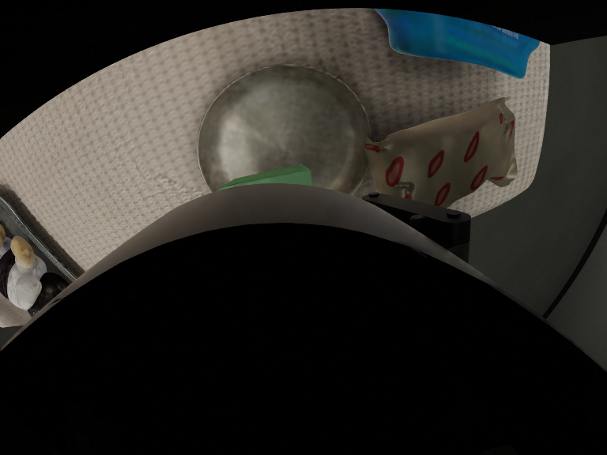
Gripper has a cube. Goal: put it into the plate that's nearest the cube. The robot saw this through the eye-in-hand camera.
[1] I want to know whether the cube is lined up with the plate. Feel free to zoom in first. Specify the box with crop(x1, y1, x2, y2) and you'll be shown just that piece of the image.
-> crop(70, 10, 420, 360)
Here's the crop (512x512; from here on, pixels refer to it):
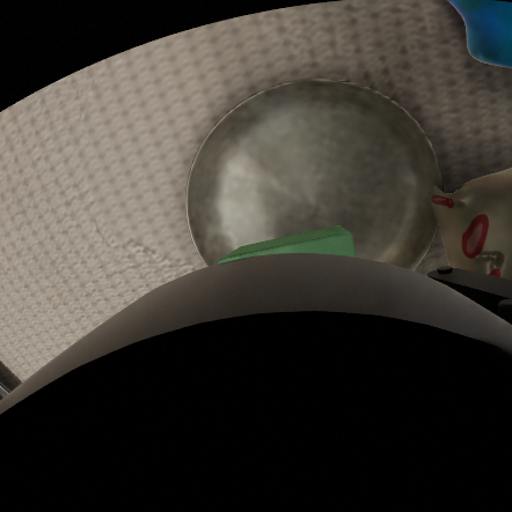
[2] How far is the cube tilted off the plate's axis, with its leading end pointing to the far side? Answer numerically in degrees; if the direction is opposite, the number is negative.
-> +20
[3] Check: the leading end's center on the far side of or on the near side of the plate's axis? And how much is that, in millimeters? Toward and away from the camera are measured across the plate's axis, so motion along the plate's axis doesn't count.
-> 24.9 mm to the far side
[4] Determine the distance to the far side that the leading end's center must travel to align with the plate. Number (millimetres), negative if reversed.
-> -24.9
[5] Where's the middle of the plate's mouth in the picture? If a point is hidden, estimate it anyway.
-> [317, 212]
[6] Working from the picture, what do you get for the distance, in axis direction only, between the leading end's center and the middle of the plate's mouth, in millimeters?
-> 28.4
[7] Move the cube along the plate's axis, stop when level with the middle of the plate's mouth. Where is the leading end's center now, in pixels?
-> [297, 256]
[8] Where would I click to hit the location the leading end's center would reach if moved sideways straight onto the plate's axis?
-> [322, 235]
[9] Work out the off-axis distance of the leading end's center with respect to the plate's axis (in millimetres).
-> 28.5
